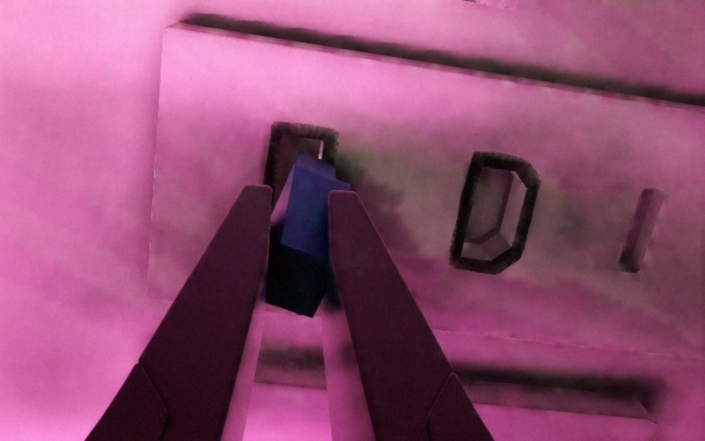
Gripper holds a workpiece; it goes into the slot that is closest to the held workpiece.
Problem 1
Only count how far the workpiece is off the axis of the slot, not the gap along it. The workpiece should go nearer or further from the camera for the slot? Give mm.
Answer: Nearer, 2 mm.
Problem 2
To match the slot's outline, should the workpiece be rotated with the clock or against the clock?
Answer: against
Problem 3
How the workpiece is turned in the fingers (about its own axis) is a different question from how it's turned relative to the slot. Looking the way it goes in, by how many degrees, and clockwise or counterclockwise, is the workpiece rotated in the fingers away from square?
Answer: It's rotated 19° clockwise away from square.
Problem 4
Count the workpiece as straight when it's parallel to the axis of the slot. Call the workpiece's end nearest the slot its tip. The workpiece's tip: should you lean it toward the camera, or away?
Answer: away
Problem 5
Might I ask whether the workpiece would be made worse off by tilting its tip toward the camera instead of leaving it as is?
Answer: Yes
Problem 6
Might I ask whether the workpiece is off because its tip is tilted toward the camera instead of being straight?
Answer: Yes
